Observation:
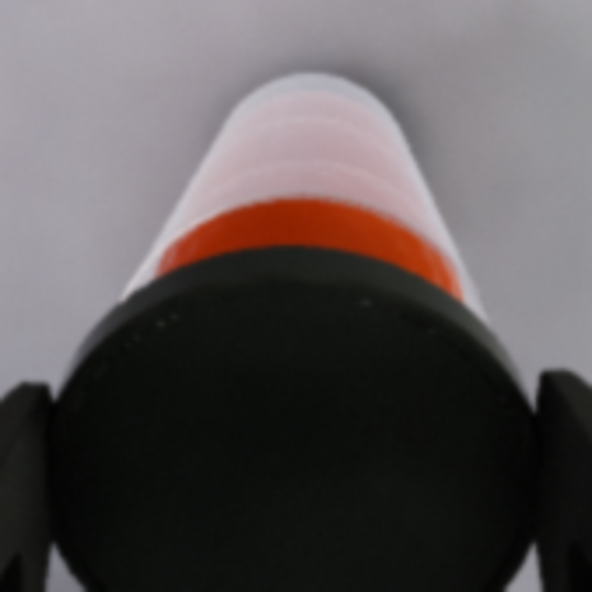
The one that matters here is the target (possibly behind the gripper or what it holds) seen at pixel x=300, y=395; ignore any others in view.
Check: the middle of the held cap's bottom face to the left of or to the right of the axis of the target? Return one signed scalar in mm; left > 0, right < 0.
0.5
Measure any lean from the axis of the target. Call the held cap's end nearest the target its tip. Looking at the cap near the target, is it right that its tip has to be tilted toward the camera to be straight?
No
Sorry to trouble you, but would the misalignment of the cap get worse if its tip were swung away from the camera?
No
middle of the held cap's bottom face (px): [292, 457]
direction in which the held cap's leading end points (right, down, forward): [0.02, -0.34, 0.94]
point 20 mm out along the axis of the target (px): [296, 477]
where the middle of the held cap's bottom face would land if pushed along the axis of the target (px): [296, 392]
